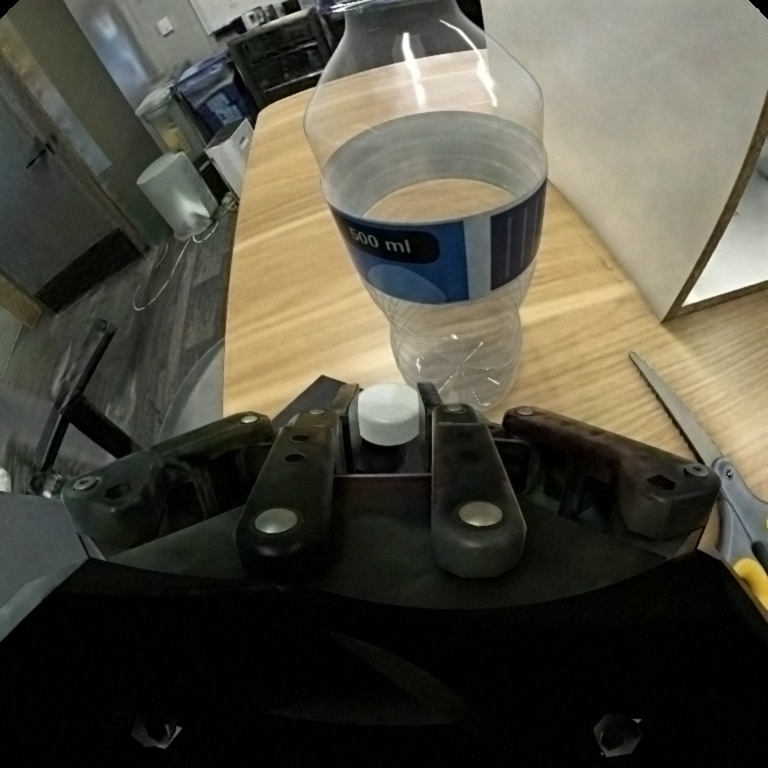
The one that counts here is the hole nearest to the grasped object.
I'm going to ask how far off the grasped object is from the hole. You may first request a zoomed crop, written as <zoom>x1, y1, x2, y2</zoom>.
<zoom>290, 370, 460, 540</zoom>
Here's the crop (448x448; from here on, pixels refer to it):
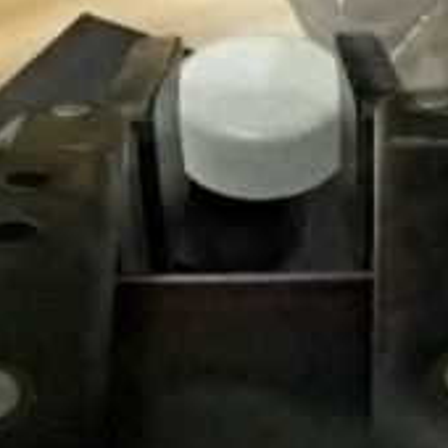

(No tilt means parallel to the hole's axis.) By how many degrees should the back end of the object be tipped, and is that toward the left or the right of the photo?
10°, toward the right.

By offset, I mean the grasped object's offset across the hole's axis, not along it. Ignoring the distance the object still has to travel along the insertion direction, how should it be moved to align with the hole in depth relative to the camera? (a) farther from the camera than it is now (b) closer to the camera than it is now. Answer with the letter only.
b

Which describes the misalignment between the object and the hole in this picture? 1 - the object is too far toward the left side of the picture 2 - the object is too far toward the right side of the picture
2

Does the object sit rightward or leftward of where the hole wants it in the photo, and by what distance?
Rightward, 3.5 mm

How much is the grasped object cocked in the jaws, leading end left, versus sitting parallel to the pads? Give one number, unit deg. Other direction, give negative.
-1
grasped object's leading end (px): (262, 140)
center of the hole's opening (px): (226, 211)
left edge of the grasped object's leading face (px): (176, 136)
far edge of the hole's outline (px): (236, 157)
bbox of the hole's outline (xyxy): [141, 155, 310, 274]
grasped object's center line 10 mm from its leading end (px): (259, 85)
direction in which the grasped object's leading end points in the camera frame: [0.04, 0.83, 0.55]
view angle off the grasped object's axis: 50°
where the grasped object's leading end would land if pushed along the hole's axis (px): (249, 210)
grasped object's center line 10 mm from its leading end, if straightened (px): (271, 85)
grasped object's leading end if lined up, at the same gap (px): (237, 140)
